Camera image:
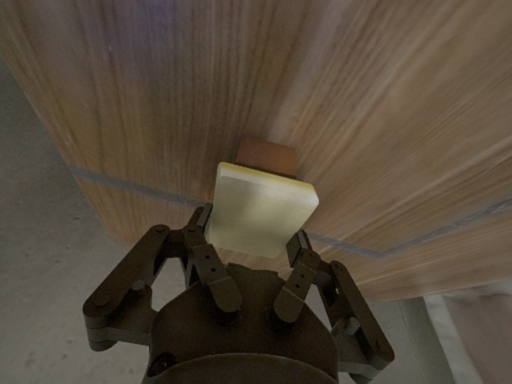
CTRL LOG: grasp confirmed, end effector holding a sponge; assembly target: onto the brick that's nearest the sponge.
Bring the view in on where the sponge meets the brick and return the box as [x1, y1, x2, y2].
[180, 100, 370, 290]
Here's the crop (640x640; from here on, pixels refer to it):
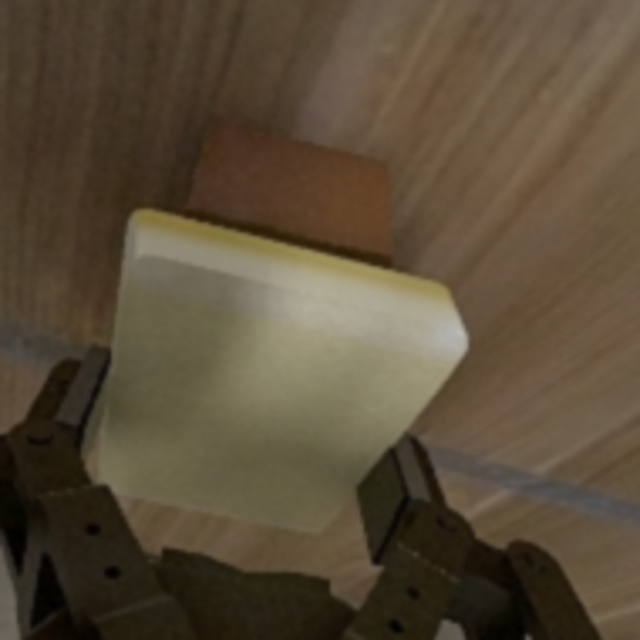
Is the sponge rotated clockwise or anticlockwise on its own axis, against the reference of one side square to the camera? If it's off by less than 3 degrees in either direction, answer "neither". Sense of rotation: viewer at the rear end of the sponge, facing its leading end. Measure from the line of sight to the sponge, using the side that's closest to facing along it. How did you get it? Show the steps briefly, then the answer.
Across its leading end, its midline runs from [115, 348] to [366, 405]
Square to the camera, that would run from [115, 359] to [372, 394]
So it's rolled about 9° clockwise
=> clockwise
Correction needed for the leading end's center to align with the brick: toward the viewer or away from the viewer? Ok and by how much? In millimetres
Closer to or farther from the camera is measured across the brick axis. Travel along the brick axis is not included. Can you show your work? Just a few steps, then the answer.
Leading end at [243, 377], brick at [248, 351]
Gap along the axis ≈ 15.1 mm
Pushed straight on, it lands at [250, 334]
Its miss has a component of 17.8 px toward the viewer
Scale that way ≈ 2.06 px/mm
Offset = 17.8 / 2.06 = 8.6 mm
=> away, 8.6 mm
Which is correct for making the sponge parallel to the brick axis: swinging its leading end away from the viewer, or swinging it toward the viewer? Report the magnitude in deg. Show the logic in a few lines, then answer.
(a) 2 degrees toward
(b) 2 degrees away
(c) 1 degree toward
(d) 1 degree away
Leading end at [243, 377]
10 mm back along its center line: [239, 407]
If it were straight, that would be at [239, 408]
The difference has a component of 0.9 px toward the viewer
At about 2.0 px/mm, that's 0.9 / 2.0 = 0.4 mm
Its rear end leans asin(0.4 / 10) = 2° that way, so its leading end points away from the viewer
=> a
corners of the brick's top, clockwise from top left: [184, 205], [396, 257], [288, 446], [146, 416]
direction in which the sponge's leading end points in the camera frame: [0.10, -0.73, 0.68]
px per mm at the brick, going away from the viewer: 2.0
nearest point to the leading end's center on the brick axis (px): [241, 394]
